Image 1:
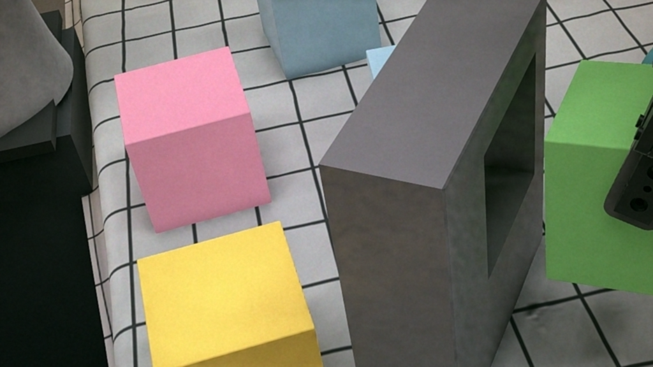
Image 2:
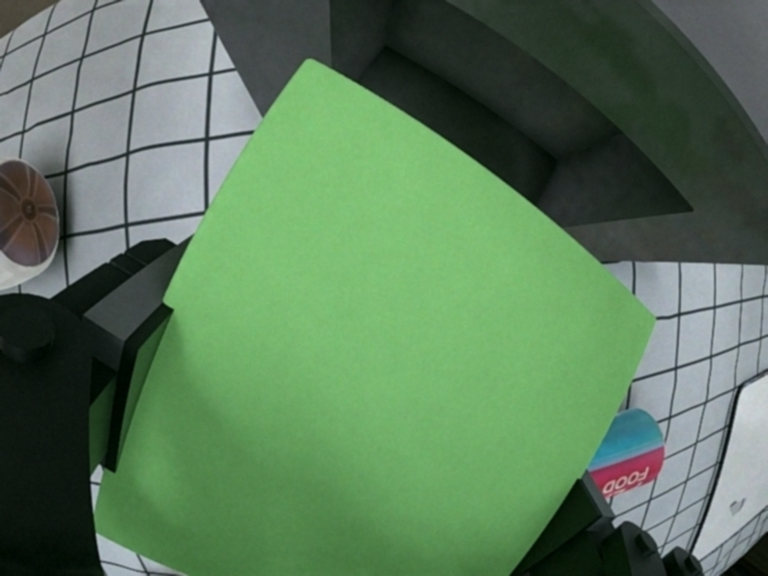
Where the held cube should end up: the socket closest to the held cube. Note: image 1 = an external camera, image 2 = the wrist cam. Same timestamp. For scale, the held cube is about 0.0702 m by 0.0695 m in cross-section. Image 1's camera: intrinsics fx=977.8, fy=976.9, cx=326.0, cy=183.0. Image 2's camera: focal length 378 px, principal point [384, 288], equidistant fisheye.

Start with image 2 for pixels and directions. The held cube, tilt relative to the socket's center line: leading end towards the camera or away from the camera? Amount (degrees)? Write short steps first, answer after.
If it were straight, the held cube would be seen about 78° from end-on
It's seen about 75° from end-on
Its rear end leans 78 - 75 = 3° towards the camera, so its leading end points away from the camera
Answer: away, 3°
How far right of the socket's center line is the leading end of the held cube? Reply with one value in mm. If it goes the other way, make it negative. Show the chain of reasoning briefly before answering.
Leading end at [438, 224], socket at [466, 136]
Gap along the axis ≈ 21.5 mm
Pushed straight in, it lands at [484, 147]
Its miss has a component of 20.1 px right
Scale that way ≈ 4.37 px/mm
Offset = 20.1 / 4.37 = 4.6 mm
Answer: +4.6
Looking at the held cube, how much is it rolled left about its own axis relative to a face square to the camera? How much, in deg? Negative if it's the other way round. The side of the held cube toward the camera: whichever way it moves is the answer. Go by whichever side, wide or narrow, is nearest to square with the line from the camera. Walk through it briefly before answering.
Across its leading end, its midline runs from [295, 138] to [547, 298]
Square to the camera, that would run from [300, 156] to [572, 300]
So it's rolled about 18° right
Answer: -18
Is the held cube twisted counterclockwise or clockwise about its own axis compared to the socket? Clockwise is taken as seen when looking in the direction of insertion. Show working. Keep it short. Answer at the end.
Across its leading end, its midline runs from [295, 138] to [547, 298]
Matched to the socket, that would run from [296, 146] to [558, 299]
So it's rolled about 8° clockwise
Answer: clockwise
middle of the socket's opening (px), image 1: [512, 166]
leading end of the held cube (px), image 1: [563, 167]
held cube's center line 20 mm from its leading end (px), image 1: [610, 172]
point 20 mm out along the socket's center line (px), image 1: [557, 174]
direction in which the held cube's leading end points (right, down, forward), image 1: [-0.91, -0.12, 0.40]
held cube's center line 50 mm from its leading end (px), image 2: [329, 427]
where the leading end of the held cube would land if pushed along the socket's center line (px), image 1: [515, 158]
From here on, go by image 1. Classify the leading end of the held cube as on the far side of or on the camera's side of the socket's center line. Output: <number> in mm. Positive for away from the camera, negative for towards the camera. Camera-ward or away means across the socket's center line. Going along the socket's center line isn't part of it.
+2.9
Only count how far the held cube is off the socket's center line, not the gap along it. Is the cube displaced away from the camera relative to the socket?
Yes
